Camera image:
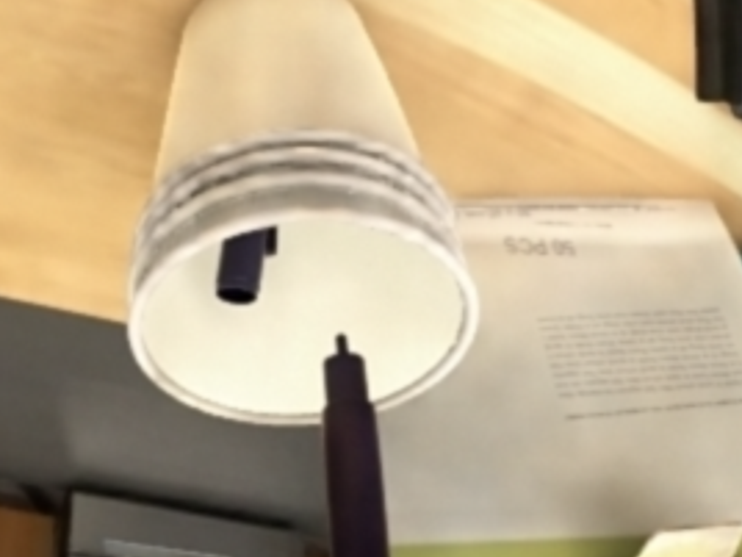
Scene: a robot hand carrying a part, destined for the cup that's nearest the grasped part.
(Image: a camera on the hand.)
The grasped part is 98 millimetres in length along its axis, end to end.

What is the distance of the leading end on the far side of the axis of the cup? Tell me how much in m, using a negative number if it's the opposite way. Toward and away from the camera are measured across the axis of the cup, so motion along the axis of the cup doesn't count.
-0.0041

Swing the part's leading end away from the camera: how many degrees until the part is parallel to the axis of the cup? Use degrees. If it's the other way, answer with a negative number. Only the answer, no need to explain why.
3.8

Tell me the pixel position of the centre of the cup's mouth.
[304, 336]

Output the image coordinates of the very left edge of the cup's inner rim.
[143, 354]

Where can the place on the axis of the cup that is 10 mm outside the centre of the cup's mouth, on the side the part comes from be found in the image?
[308, 373]

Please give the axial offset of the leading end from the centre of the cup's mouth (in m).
0.0034 m

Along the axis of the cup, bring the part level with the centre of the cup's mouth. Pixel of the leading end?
[339, 321]
